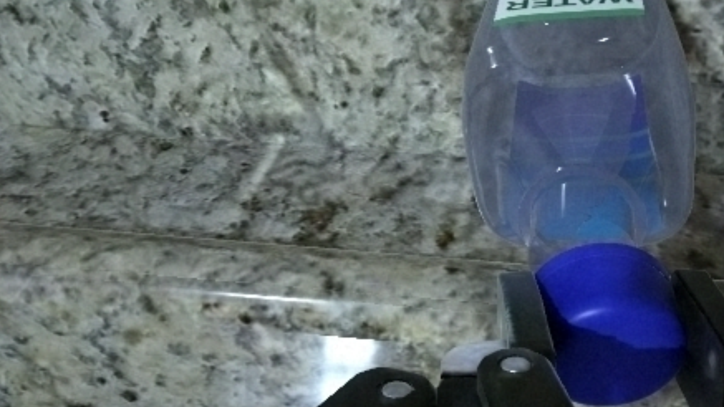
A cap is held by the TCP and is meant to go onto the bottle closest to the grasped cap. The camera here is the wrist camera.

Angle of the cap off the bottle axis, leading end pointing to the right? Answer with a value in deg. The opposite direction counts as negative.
-7

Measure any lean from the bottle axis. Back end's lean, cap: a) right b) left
a

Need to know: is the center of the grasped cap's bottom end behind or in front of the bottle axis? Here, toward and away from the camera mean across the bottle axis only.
in front

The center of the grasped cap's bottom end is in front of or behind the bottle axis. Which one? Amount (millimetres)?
3 mm in front

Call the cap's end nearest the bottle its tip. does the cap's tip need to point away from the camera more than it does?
yes
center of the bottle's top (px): [582, 260]
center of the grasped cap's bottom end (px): [598, 296]
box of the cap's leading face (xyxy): [525, 240, 671, 345]
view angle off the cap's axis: 46°
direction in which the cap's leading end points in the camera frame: [-0.03, -0.56, 0.83]
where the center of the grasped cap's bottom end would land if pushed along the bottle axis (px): [596, 250]
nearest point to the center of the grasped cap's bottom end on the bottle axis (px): [583, 305]
